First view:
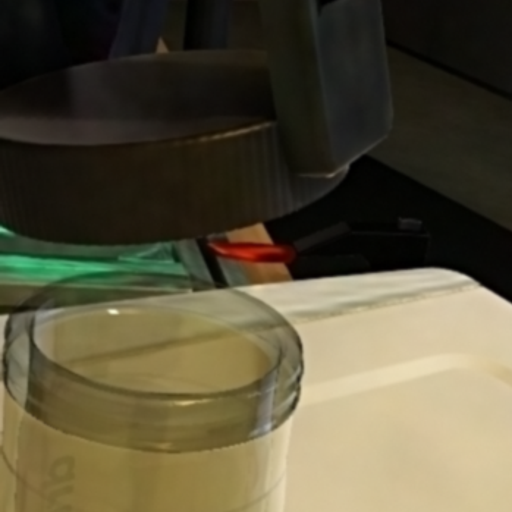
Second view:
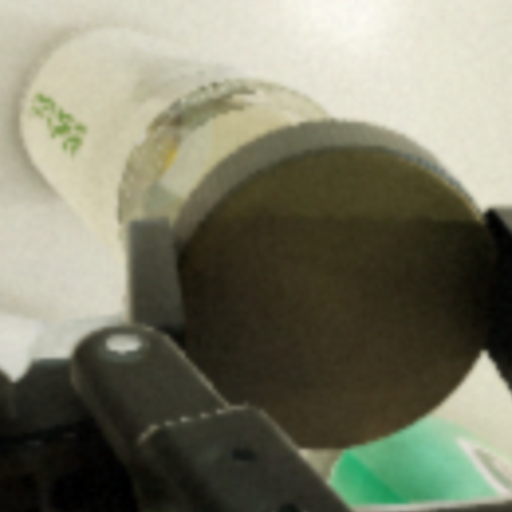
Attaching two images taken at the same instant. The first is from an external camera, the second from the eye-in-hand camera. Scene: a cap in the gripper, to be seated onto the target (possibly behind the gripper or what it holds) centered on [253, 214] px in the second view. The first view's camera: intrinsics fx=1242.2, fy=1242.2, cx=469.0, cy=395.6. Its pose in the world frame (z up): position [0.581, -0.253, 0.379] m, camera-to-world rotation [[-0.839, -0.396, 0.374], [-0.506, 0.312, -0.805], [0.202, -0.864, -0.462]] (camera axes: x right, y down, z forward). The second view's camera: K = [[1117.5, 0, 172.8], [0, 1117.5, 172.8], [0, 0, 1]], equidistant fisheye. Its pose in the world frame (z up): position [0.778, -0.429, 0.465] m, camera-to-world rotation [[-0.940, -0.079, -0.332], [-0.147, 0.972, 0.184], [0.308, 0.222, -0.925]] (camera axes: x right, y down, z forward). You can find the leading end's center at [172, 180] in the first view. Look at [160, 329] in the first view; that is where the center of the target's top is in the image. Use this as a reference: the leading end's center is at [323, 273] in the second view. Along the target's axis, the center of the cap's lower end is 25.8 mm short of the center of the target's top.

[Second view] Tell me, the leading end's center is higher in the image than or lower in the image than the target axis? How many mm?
lower, 3.0 mm
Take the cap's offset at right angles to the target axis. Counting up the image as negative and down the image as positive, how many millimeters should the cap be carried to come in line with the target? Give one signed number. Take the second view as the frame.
-3.0 mm
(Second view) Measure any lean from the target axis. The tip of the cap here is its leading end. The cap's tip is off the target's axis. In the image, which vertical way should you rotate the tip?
Down
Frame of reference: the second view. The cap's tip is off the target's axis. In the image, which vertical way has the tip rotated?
Up
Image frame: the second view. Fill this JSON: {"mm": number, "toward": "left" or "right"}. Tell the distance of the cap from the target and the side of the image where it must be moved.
{"mm": 1.4, "toward": "left"}
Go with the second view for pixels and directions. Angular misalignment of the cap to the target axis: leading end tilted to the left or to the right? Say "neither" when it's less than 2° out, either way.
right
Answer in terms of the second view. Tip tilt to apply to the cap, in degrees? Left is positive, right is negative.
+13°
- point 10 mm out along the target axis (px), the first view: [166, 271]
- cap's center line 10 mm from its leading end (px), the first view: [160, 112]
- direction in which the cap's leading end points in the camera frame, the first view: [0.05, 0.88, 0.48]
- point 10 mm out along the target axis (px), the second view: [276, 229]
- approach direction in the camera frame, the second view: [-0.31, -0.22, 0.93]
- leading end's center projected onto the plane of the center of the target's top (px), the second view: [260, 229]
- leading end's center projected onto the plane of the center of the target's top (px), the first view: [156, 338]
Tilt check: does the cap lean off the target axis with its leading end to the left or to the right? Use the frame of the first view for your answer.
right
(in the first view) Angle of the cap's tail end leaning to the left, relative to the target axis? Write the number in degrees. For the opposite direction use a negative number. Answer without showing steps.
15
